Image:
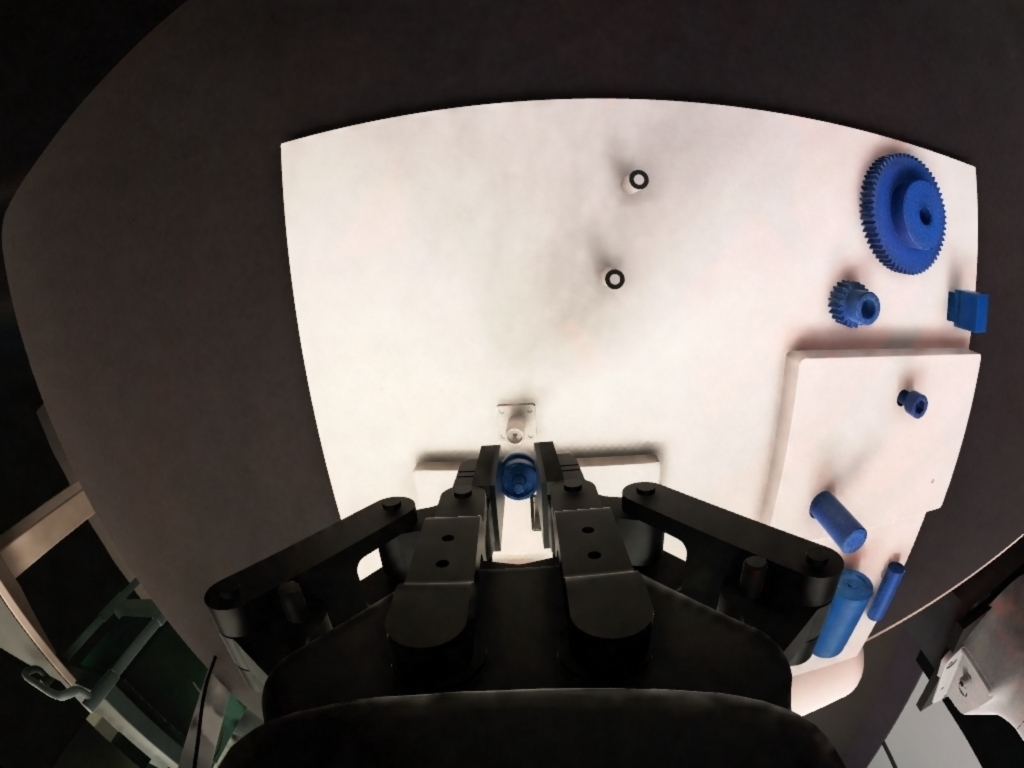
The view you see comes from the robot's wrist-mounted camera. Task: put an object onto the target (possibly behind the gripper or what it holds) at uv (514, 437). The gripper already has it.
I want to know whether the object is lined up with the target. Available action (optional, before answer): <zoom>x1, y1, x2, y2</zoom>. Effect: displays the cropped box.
<zoom>450, 400, 590, 540</zoom>
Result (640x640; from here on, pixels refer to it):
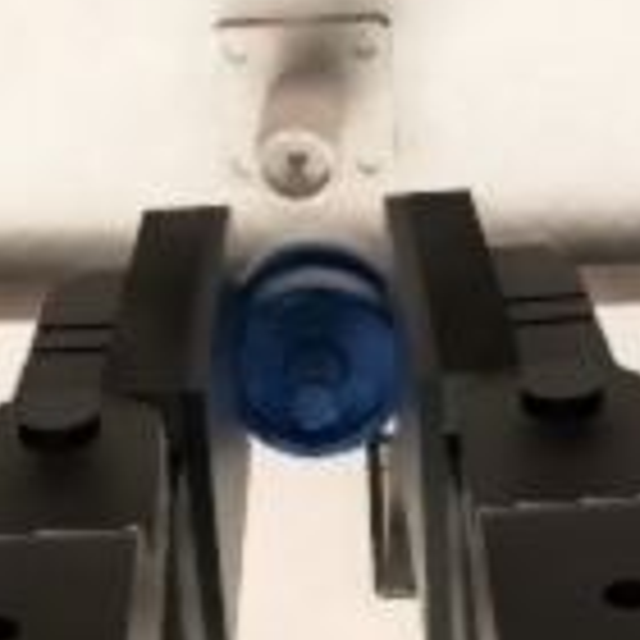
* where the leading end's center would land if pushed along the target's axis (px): [328, 191]
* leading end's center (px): [316, 319]

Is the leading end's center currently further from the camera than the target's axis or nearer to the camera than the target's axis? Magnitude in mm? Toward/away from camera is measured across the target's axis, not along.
further, 2 mm
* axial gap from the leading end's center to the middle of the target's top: 24 mm

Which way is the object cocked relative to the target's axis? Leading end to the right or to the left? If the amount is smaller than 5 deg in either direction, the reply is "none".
none
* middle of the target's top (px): [296, 169]
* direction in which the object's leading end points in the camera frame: [0.01, -0.08, 1.00]
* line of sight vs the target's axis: 24.9 deg

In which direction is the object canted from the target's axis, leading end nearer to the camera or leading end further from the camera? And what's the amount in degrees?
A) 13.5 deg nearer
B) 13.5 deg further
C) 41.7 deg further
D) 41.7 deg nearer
B

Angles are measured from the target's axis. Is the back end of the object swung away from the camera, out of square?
No
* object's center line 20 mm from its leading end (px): [316, 393]

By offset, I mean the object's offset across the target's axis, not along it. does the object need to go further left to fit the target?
yes

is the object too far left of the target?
no
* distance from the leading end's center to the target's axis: 4 mm
